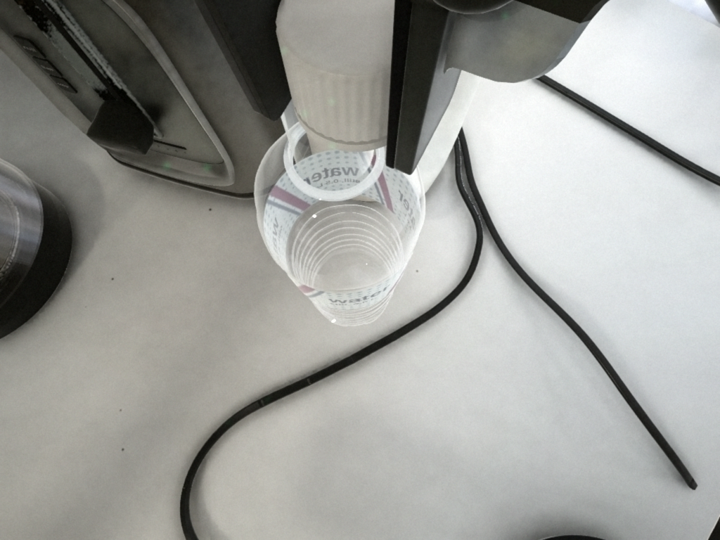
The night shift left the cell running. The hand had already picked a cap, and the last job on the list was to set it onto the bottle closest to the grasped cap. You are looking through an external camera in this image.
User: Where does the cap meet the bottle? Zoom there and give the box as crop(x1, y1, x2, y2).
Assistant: crop(240, 0, 530, 290)
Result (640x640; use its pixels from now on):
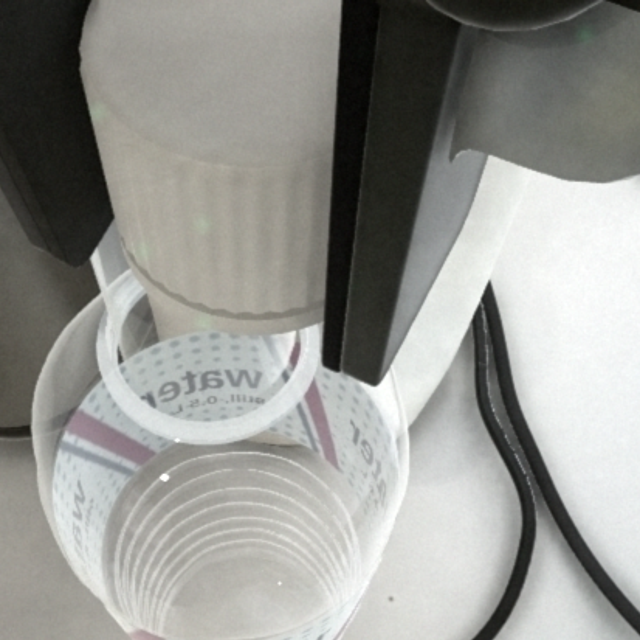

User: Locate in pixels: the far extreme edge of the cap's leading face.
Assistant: (246, 113)

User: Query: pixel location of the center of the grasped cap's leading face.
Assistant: (256, 218)

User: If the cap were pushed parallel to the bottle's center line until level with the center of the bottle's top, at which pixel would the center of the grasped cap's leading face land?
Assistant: (257, 246)

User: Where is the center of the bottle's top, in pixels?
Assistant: (196, 241)

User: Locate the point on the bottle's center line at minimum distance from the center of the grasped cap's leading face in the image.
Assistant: (192, 213)

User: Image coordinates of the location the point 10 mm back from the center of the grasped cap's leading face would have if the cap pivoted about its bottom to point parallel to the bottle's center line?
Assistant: (254, 127)

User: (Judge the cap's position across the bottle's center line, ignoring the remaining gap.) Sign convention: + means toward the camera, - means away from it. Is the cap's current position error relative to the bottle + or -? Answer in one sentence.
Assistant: The error is +.

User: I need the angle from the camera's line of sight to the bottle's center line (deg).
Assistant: 43

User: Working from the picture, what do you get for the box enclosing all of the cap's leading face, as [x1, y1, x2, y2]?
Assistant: [119, 113, 393, 335]

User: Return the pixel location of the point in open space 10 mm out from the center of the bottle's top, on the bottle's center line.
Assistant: (185, 158)

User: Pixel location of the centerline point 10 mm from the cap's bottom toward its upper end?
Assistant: (255, 126)
